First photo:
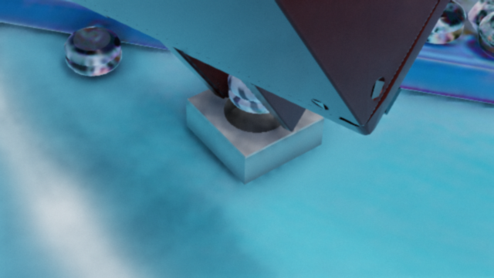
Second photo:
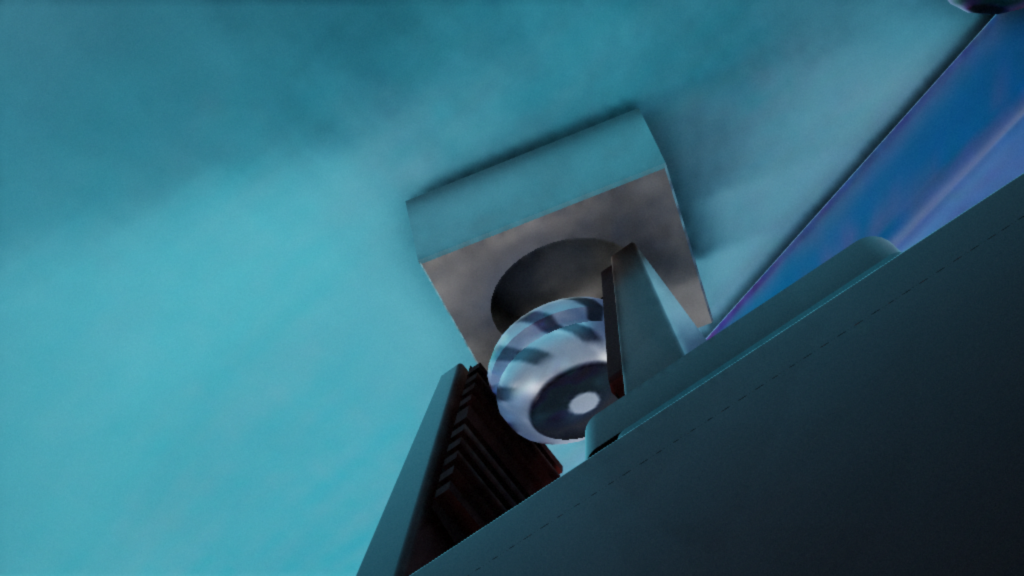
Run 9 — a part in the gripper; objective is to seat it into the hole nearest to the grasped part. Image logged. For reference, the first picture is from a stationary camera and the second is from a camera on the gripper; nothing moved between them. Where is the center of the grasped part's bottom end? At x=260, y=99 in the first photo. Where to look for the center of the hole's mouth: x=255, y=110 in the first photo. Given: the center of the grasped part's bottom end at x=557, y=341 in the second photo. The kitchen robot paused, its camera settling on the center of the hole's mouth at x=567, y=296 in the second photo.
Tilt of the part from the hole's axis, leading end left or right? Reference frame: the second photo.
Left

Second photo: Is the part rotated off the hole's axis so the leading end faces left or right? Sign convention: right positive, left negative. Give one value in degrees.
-5
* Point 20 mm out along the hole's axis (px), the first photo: x=257, y=67
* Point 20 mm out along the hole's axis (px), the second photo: x=601, y=397
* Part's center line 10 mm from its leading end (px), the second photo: x=579, y=392
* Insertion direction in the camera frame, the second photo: [-0.20, -0.68, 0.70]
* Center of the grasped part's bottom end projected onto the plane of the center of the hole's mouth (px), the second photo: x=544, y=301
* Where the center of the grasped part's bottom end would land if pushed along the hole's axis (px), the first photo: x=259, y=116

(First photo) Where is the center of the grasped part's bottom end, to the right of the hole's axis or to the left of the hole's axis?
Right

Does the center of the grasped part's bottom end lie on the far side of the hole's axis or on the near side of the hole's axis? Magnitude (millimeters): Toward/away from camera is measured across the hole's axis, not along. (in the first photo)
Near side, 3.2 mm

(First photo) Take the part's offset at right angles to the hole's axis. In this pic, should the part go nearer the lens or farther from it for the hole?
Farther
